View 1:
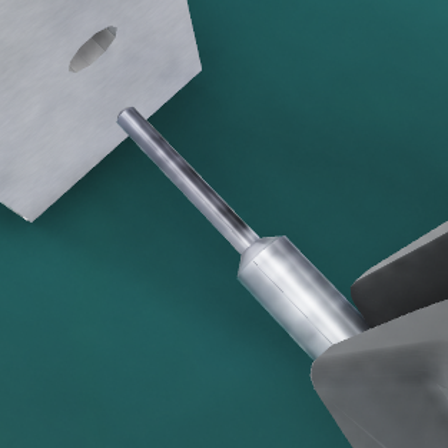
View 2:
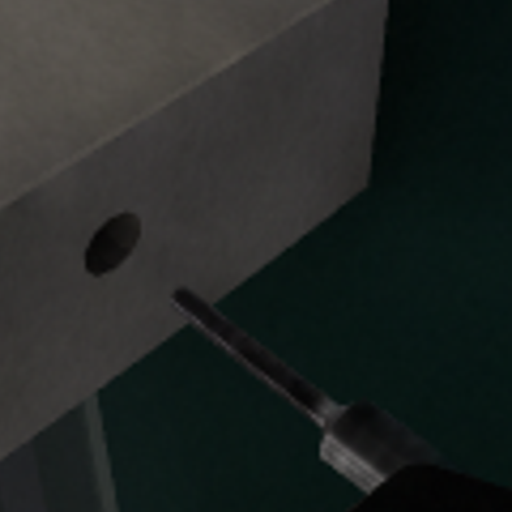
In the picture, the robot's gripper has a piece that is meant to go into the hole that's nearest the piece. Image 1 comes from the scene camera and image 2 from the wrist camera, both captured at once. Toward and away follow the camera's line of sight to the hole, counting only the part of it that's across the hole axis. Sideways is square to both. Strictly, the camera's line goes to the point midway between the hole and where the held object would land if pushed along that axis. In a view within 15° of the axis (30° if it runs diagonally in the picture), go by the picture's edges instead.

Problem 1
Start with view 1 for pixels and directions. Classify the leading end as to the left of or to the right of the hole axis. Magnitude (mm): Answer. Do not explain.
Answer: 2.2 mm left
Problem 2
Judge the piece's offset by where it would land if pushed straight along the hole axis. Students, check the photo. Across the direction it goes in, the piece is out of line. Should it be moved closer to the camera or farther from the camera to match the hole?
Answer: Closer
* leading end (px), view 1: [122, 111]
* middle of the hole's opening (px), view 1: [92, 49]
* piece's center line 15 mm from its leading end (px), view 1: [229, 224]
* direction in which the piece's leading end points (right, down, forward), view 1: [-0.62, -0.69, 0.36]
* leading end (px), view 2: [175, 294]
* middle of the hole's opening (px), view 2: [113, 244]
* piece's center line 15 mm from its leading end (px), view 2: [307, 398]
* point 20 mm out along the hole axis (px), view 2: [286, 379]
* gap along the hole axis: 6.5 mm
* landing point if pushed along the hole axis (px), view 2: [124, 253]
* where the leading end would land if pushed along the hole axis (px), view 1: [79, 66]
